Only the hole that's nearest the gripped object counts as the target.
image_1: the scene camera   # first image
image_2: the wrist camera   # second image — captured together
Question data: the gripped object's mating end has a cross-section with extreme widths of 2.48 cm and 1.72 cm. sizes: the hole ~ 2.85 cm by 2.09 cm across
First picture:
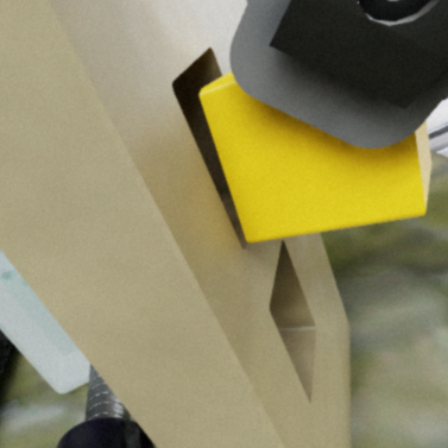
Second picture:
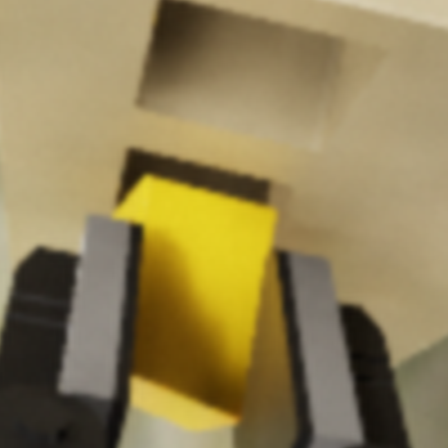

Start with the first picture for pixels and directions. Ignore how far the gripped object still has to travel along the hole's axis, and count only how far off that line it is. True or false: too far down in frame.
True
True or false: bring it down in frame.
False
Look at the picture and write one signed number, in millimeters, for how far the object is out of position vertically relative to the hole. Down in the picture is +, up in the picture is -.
+1.8 mm
